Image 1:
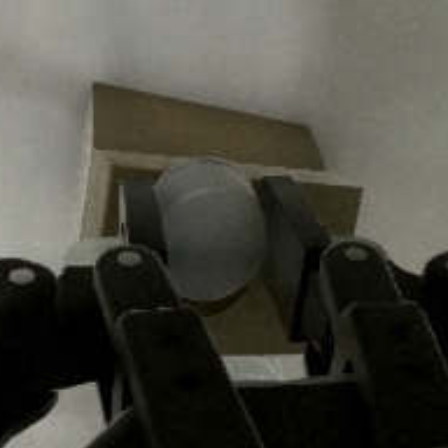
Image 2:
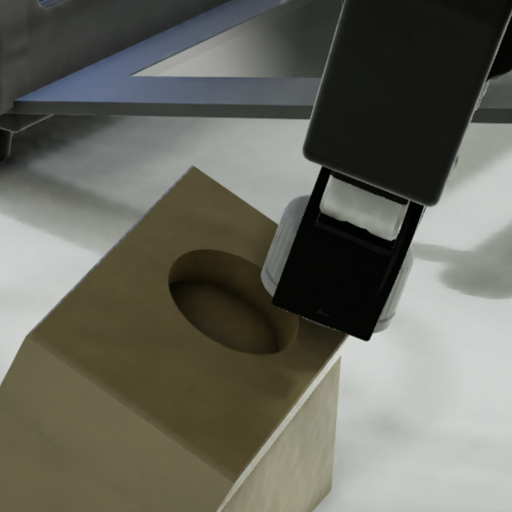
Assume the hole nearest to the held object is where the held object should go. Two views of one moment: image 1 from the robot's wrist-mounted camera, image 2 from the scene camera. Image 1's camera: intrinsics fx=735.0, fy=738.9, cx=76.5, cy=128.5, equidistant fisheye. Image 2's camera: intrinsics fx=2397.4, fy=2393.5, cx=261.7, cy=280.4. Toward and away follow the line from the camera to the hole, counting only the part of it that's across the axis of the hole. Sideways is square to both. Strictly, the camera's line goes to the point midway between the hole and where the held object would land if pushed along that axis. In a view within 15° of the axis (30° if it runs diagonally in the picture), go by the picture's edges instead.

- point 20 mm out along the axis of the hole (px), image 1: [239, 291]
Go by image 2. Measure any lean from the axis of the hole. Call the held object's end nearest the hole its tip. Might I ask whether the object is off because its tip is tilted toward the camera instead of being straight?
Yes
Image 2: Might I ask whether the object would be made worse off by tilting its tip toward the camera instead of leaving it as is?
Yes
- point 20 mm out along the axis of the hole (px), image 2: [271, 237]
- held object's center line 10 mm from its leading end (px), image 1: [206, 232]
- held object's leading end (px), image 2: [326, 295]
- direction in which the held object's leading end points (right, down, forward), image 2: [-0.31, 0.83, 0.46]
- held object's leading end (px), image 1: [201, 213]
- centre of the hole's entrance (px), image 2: [234, 301]
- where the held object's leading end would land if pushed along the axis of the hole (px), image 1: [188, 204]
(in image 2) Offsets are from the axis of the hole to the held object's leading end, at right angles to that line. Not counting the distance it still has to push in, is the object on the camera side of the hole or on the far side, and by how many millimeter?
On the far side, 7.0 mm.
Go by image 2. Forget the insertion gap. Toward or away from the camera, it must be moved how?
Toward the camera
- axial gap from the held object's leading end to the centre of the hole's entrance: 8.6 mm
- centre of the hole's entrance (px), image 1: [209, 263]
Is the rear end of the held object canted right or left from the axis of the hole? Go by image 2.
left
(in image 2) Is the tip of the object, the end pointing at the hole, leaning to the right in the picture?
Yes
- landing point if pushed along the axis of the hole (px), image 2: [310, 322]
